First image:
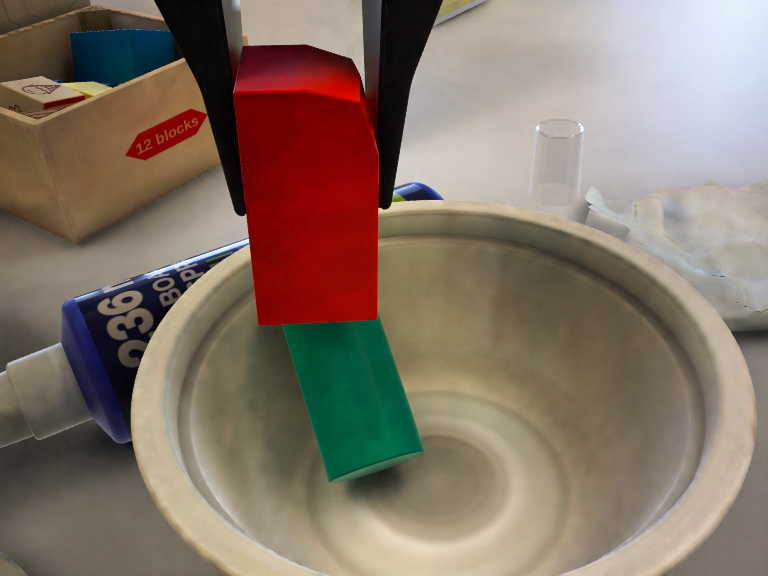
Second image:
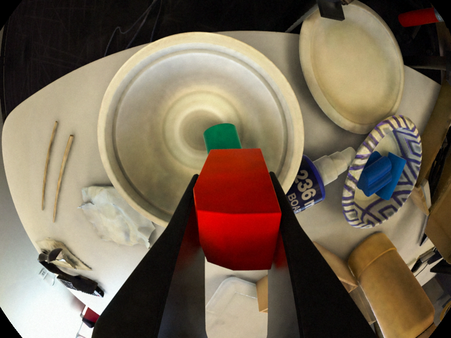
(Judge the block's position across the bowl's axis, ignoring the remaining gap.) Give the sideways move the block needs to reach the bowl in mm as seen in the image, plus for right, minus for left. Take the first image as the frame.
+30 mm
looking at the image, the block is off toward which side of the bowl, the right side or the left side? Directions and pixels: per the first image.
the left side
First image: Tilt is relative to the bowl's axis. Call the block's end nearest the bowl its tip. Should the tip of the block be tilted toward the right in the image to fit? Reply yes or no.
yes
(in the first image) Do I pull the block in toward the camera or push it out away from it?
Pull it in toward the camera, 9 mm.
